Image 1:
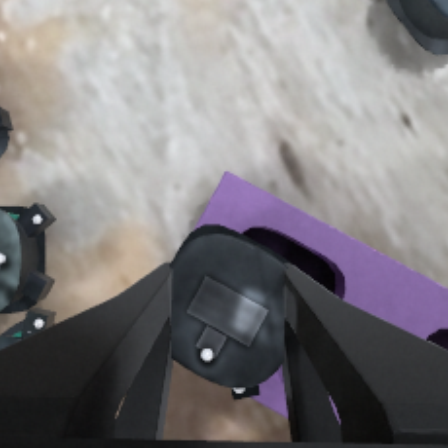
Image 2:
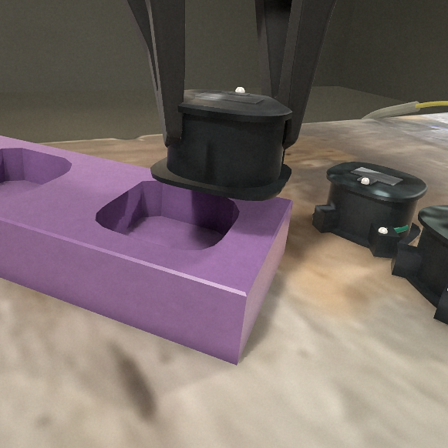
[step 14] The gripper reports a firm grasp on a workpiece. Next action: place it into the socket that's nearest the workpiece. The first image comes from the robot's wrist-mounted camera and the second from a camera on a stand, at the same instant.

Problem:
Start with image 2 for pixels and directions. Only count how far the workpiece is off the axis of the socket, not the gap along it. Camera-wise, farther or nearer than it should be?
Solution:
Farther
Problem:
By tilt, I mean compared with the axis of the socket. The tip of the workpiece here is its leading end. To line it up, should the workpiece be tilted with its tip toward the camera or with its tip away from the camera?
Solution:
Tilt it 2° with its tip away from the camera.
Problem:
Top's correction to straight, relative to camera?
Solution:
2° toward the camera.
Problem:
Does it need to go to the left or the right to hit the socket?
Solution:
left
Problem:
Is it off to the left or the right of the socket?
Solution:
right
